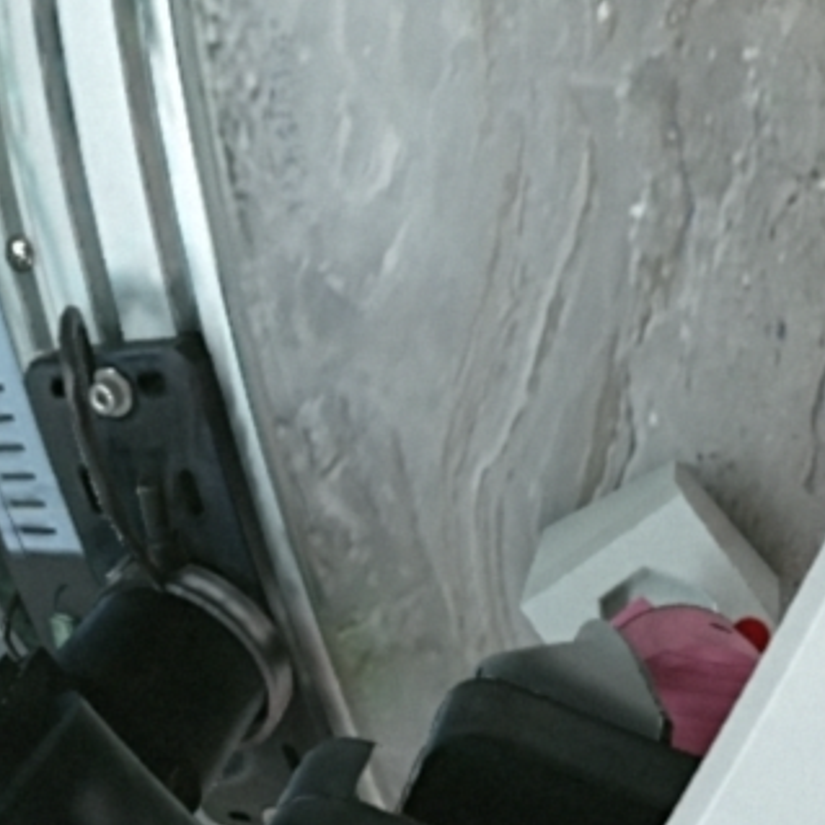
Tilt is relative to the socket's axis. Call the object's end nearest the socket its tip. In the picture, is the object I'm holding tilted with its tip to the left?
Yes
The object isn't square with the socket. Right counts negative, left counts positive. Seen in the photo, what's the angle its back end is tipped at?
-2°
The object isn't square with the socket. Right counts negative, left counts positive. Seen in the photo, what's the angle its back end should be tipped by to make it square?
2°
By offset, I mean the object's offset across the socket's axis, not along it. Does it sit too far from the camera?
No.
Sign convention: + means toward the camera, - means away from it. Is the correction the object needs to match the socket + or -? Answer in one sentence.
The correction is -.
